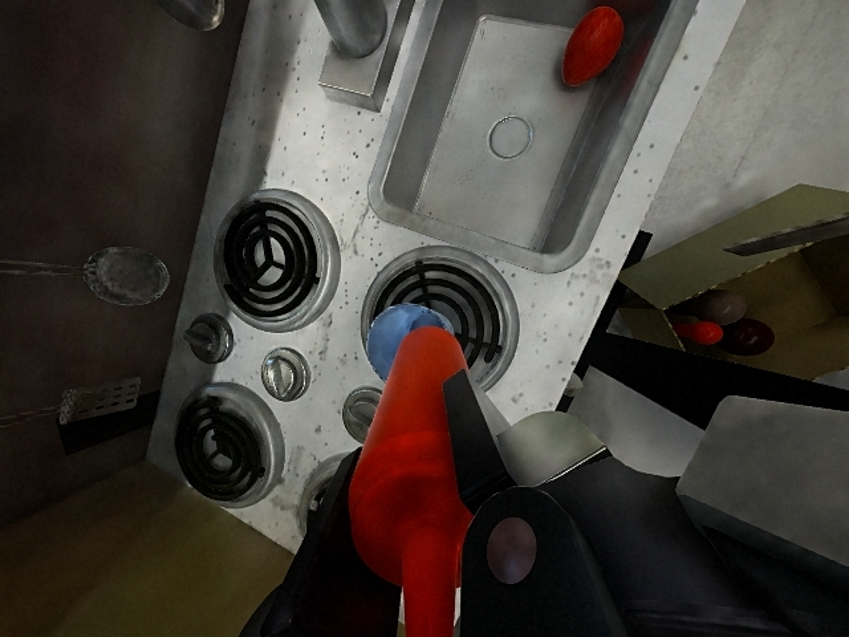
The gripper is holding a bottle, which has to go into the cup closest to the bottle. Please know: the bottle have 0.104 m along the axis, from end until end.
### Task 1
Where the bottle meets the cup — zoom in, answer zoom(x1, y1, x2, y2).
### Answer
zoom(200, 227, 610, 637)
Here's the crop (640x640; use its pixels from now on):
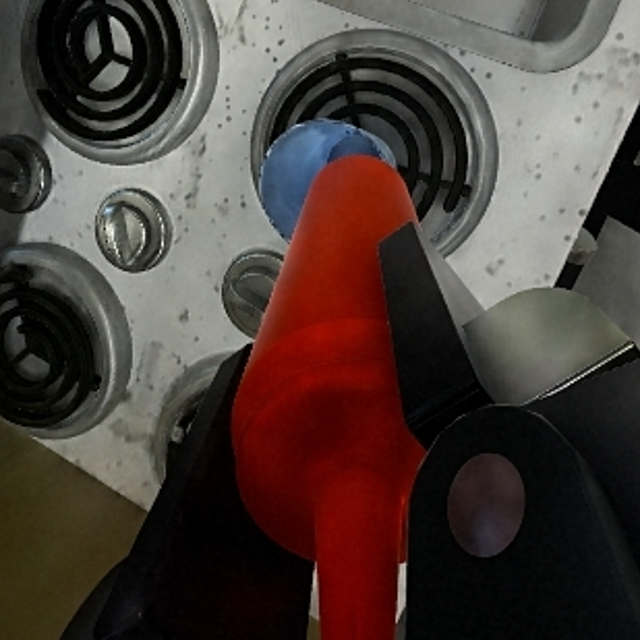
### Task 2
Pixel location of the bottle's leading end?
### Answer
(358, 202)
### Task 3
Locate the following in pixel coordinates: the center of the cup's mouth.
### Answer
(323, 187)
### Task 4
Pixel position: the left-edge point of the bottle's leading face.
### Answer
(308, 203)
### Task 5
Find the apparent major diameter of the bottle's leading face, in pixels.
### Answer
100
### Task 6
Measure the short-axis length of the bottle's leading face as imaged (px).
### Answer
94
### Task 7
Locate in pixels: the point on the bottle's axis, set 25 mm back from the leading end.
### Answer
(358, 237)
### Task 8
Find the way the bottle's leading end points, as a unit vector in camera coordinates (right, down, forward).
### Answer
[0.02, -0.23, 0.97]
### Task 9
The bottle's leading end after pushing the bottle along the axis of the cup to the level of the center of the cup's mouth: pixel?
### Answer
(361, 198)
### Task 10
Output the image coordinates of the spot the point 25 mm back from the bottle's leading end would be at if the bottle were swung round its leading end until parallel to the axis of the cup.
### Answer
(340, 221)
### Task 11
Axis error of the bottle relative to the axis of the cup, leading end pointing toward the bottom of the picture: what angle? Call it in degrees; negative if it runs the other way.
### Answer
-10
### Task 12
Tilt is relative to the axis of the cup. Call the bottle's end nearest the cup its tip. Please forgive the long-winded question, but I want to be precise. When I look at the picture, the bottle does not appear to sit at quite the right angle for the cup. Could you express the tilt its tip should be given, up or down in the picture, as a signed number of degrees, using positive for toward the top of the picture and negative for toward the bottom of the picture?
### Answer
-10°
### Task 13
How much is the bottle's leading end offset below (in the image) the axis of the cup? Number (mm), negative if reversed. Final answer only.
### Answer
3.4
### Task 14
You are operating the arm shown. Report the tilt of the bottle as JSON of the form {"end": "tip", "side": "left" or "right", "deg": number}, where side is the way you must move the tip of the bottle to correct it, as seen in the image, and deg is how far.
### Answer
{"end": "tip", "side": "right", "deg": 11}
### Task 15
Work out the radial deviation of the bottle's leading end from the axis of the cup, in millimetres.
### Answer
14.0
